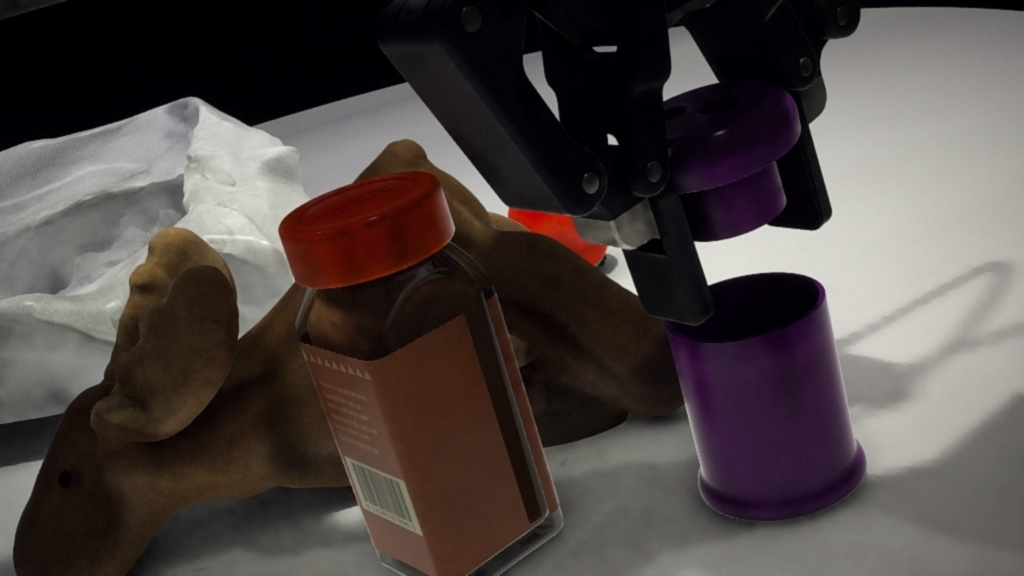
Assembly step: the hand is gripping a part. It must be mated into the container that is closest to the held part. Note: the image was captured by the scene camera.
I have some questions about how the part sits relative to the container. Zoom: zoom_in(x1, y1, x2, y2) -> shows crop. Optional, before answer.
zoom_in(620, 80, 960, 420)
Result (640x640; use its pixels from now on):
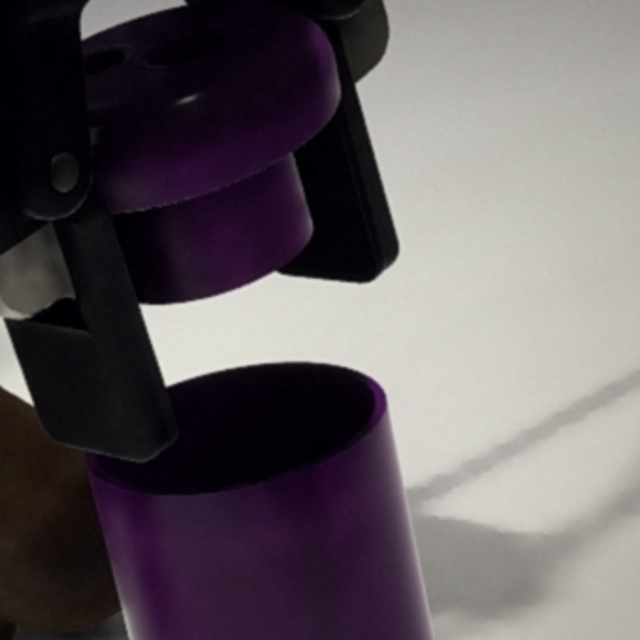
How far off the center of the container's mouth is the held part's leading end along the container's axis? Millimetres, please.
25.0 mm
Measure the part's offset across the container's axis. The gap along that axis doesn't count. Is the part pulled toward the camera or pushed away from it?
pushed
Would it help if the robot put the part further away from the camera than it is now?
No
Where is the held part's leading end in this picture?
[208, 253]
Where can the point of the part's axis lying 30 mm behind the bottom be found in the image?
[148, 54]
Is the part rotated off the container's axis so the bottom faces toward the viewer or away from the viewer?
Away
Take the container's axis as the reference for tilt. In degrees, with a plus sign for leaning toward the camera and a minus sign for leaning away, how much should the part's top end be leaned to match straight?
-4°
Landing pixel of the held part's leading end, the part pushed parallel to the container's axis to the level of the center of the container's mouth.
[244, 416]
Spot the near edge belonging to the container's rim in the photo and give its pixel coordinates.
[245, 482]
